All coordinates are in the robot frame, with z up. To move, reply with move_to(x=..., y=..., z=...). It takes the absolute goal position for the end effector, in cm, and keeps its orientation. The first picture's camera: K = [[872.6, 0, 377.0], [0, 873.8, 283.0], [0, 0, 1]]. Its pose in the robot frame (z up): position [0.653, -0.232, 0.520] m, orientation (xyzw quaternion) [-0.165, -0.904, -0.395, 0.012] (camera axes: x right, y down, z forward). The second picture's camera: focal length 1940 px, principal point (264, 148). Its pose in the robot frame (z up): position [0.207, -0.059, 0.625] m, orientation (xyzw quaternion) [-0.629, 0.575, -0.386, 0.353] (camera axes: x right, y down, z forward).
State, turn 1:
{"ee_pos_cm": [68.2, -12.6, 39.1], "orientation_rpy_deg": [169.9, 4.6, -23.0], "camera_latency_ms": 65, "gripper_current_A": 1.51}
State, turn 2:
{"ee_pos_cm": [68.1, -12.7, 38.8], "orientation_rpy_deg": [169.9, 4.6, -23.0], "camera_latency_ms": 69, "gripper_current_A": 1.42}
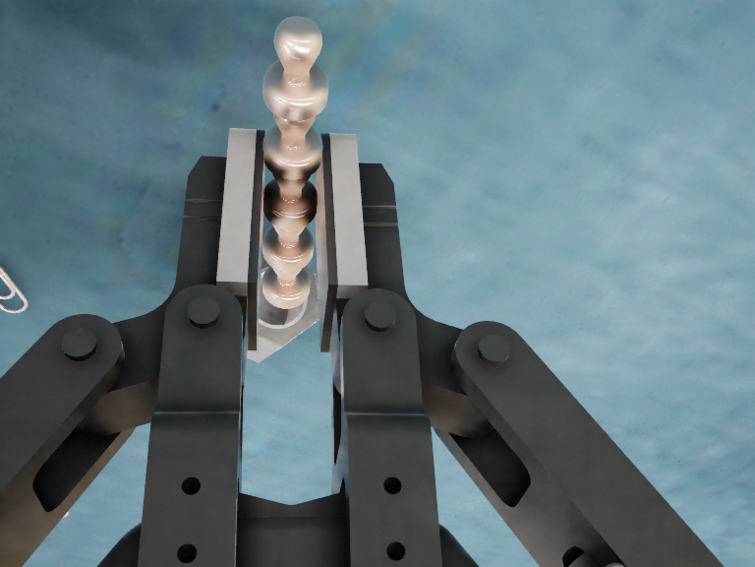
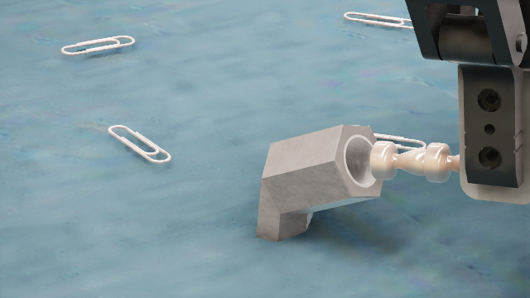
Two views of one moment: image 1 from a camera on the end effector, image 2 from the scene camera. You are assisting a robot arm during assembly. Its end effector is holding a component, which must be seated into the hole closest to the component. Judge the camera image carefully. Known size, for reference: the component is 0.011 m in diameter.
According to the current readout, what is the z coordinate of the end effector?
38.8
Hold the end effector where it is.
move_to(x=68.1, y=-12.7, z=38.8)
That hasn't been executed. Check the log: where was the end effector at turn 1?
[68.2, -12.6, 39.1]
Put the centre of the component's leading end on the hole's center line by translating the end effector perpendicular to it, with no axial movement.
move_to(x=68.2, y=-12.7, z=38.9)
